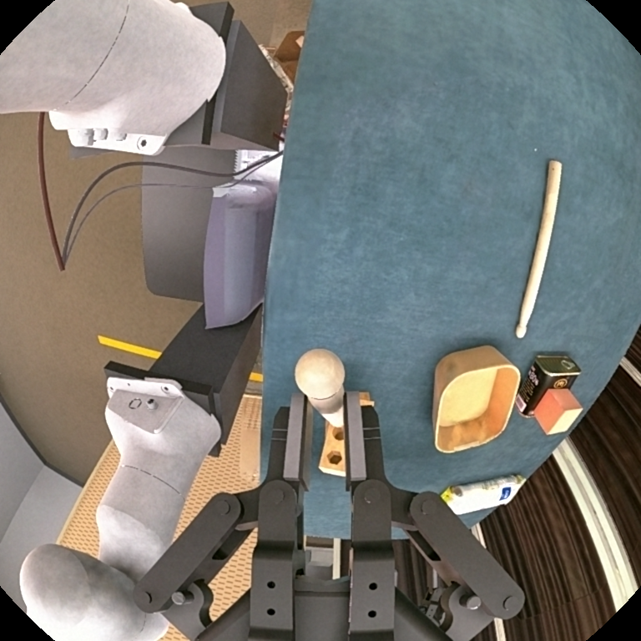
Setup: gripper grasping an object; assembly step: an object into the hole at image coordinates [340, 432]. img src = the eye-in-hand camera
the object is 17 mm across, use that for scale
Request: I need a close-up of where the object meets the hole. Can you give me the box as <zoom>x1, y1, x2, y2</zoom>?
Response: <zoom>300, 350, 400, 450</zoom>
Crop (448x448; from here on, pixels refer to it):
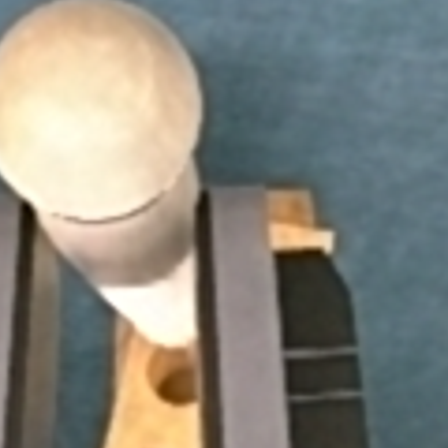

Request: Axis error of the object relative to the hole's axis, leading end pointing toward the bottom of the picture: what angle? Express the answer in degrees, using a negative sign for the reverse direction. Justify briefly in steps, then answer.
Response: Leading end at [169, 308]
50 mm back along its center line: [162, 293]
If it were straight, that would be at [155, 238]
The difference has a component of 53.9 px toward the bottom of the picture
At about 4.75 px/mm, that's 53.9 / 4.75 = 11.3 mm
Its rear end leans asin(11.3 / 50) = 13° that way, so its leading end points toward the top of the picture
Answer: -13

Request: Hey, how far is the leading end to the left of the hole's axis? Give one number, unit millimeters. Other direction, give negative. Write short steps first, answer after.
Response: Leading end at [169, 308], hole at [181, 371]
Gap along the axis ≈ 21.6 mm
Pushed straight in, it lands at [173, 332]
Its miss has a component of 6.7 px to the left
Scale that way ≈ 4.05 px/mm
Offset = 6.7 / 4.05 = 1.7 mm
Answer: 1.7

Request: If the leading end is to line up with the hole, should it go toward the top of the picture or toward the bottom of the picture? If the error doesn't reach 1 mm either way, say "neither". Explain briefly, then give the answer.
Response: Leading end at [169, 308], hole at [181, 371]
Gap along the axis ≈ 21.6 mm
Pushed straight in, it lands at [173, 332]
Its miss has a component of 39.8 px toward the top of the picture
Scale that way ≈ 3.83 px/mm
Offset = 39.8 / 3.83 = 10.4 mm
Answer: down
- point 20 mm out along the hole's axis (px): [177, 352]
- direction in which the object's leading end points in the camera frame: [0.08, 0.39, 0.92]
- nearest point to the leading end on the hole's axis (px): [177, 350]
